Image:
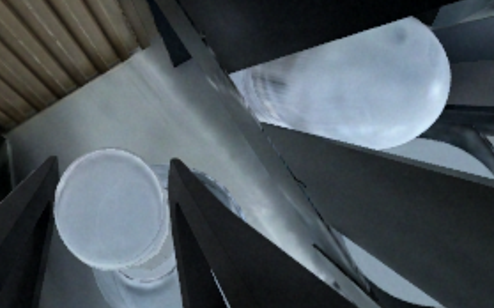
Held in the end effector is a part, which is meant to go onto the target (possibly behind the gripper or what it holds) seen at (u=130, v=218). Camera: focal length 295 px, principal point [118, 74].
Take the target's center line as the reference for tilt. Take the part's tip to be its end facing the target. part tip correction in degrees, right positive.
24.5
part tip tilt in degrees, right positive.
-24.5
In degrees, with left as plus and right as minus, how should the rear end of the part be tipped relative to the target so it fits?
+24.5°
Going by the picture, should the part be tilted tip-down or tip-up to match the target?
tip-down
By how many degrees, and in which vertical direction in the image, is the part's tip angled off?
9.0° up
